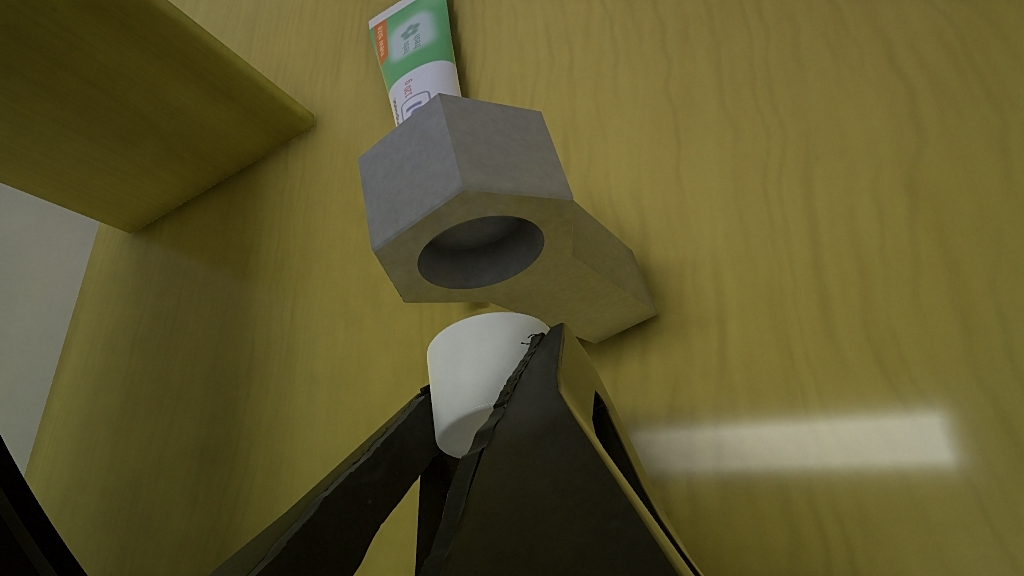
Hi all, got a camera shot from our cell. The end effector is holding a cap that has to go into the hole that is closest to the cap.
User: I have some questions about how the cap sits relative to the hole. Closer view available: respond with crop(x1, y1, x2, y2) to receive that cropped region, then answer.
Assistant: crop(330, 120, 640, 430)
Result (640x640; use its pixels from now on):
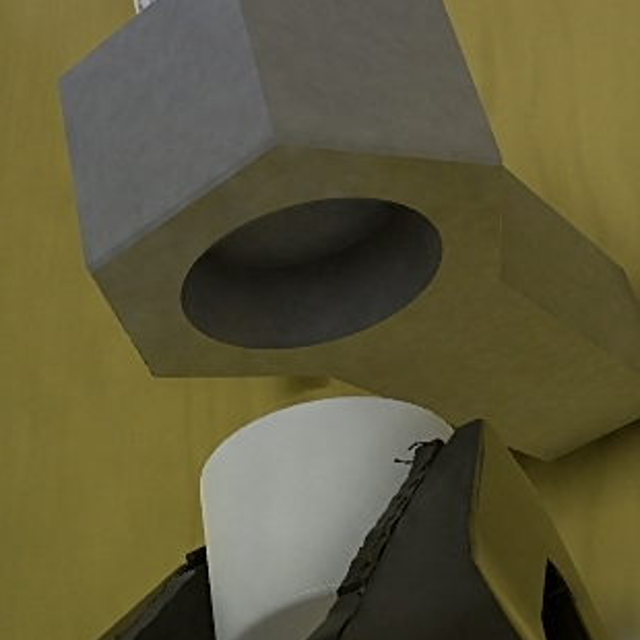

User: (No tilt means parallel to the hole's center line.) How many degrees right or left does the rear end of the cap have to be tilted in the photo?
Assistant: 4° right.

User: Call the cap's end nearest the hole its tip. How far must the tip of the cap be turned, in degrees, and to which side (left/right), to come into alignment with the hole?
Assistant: 4 degrees, left

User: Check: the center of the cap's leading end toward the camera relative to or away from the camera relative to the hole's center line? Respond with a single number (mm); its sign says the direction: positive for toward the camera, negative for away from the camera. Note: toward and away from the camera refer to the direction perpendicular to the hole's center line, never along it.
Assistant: -5.2

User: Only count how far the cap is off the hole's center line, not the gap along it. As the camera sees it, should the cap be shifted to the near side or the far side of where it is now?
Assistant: the near side

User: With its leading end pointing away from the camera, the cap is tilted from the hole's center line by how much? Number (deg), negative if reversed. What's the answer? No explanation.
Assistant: 10

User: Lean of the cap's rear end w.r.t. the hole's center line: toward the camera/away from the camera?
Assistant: toward
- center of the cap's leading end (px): (332,472)
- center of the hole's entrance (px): (314,280)
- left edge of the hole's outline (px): (183,313)
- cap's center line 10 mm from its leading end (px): (347,565)
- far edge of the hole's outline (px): (328,342)
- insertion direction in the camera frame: [-0.24, -0.85, 0.46]
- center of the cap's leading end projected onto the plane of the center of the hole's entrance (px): (292,313)
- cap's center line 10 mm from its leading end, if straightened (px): (356,570)
